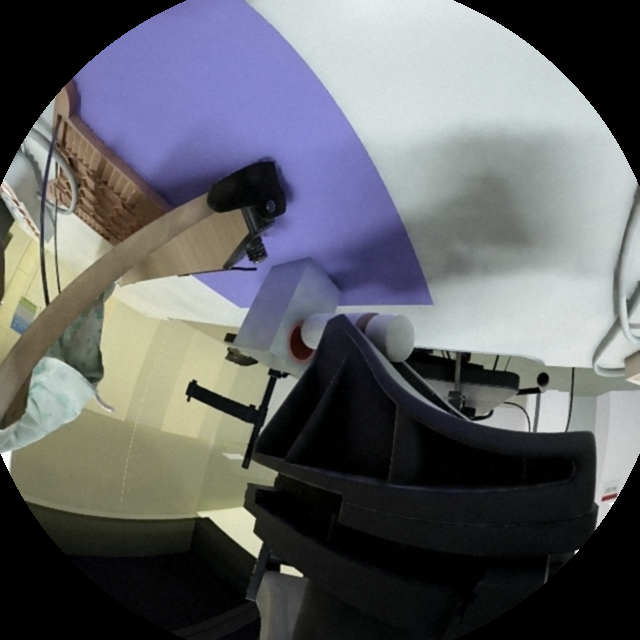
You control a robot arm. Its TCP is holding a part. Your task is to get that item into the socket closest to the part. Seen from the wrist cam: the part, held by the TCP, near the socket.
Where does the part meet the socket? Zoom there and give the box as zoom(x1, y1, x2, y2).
zoom(260, 200, 460, 400)
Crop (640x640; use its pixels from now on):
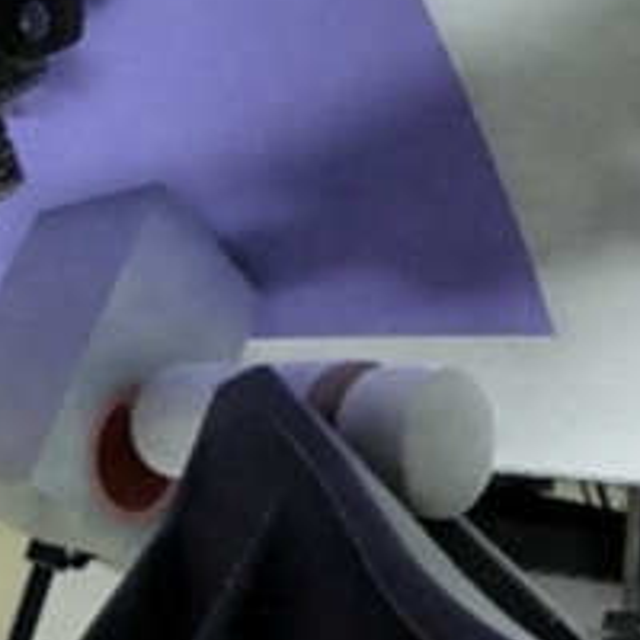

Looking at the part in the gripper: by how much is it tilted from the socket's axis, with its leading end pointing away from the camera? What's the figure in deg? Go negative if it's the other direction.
19

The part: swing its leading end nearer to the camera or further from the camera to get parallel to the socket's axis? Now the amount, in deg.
nearer, 19°

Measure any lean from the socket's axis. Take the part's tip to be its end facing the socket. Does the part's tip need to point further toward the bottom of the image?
Yes

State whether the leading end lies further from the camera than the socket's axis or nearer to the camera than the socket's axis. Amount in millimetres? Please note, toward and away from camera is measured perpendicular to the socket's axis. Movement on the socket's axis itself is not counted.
further, 5.8 mm
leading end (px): (172, 420)
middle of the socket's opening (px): (138, 454)
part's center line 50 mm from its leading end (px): (322, 433)
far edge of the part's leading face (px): (217, 424)
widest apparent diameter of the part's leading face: 106 px
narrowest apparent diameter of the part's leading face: 92 px
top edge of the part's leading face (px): (176, 367)
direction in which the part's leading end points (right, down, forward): [-0.51, 0.00, 0.86]
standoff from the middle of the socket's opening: 4.3 mm
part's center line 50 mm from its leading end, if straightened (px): (382, 427)
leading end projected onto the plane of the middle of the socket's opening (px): (158, 420)
